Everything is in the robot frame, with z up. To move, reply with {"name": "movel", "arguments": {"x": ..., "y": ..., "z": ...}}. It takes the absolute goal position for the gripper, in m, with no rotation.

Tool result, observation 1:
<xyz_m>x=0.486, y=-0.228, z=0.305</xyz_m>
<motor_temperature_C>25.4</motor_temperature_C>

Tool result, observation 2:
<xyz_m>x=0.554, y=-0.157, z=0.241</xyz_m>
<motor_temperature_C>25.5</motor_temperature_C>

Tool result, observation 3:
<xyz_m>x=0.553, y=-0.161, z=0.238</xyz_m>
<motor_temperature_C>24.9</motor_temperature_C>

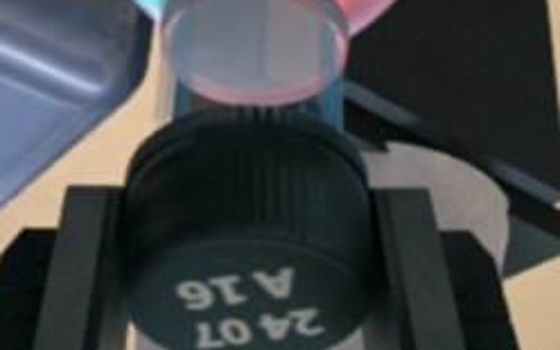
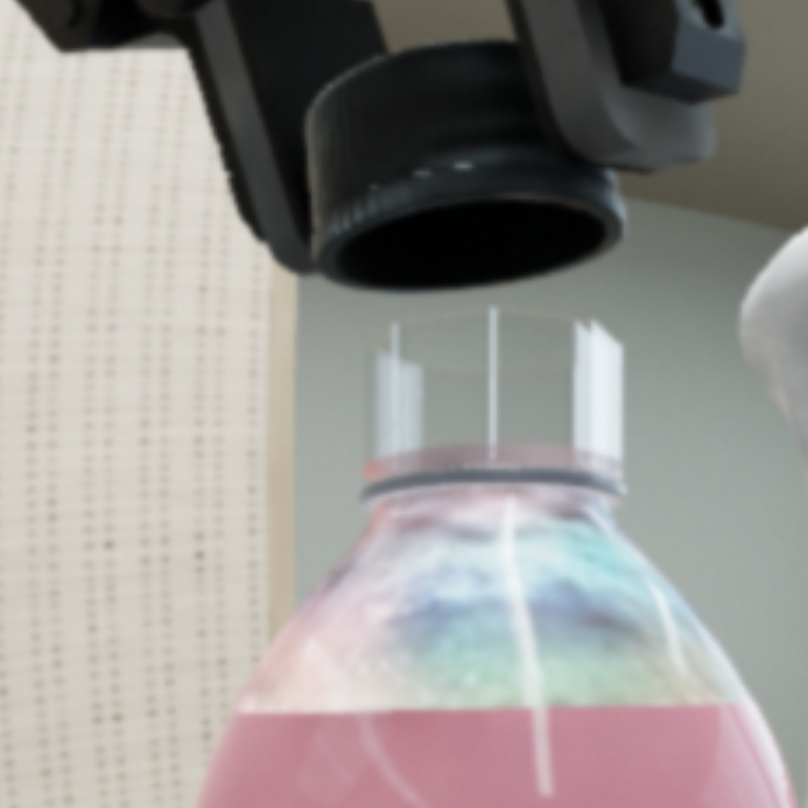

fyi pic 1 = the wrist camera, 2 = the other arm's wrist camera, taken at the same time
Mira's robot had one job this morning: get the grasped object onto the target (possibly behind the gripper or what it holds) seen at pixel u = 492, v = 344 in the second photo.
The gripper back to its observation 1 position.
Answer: {"name": "movel", "arguments": {"x": 0.486, "y": -0.228, "z": 0.305}}
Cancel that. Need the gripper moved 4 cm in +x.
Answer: {"name": "movel", "arguments": {"x": 0.593, "y": -0.161, "z": 0.238}}
